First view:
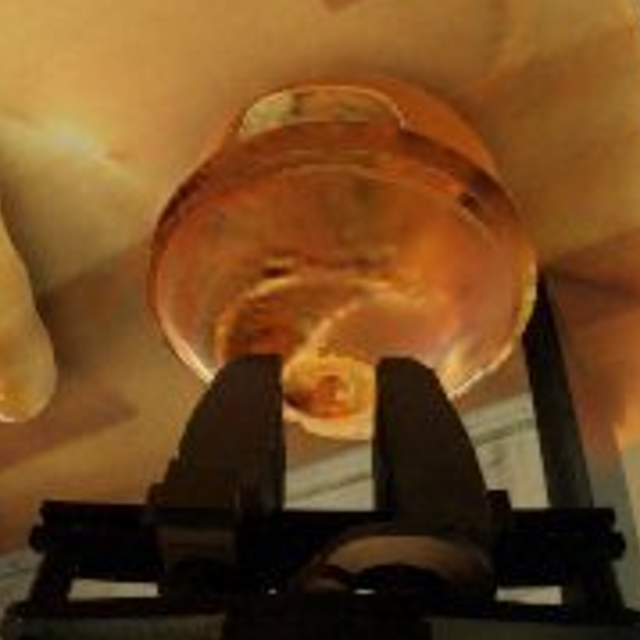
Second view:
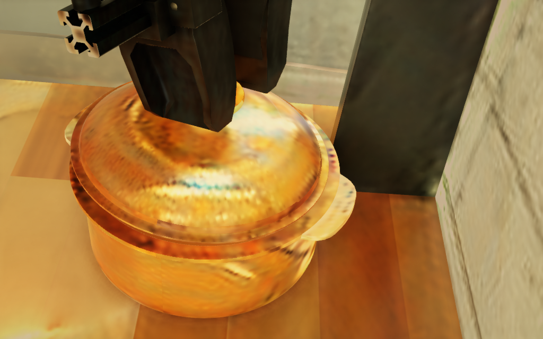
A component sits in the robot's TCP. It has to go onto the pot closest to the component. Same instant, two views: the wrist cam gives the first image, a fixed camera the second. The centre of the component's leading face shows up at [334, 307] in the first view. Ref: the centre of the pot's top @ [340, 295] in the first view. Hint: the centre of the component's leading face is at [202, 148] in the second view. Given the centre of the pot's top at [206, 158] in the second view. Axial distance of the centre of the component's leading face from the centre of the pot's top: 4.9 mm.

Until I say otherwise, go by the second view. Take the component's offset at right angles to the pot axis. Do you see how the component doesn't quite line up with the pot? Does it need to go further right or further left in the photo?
It needs to go further right.
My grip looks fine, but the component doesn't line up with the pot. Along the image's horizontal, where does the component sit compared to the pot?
To the left of it.
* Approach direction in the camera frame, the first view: [0.04, -0.71, 0.70]
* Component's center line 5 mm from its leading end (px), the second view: [204, 137]
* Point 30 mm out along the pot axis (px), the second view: [208, 84]
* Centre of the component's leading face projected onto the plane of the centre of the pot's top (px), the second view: [202, 160]
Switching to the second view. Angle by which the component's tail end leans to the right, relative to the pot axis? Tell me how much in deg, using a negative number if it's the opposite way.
4.0
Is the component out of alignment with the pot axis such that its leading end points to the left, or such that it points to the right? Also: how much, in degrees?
4.0° left
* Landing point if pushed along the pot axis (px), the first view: [334, 293]
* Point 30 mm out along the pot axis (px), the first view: [335, 392]
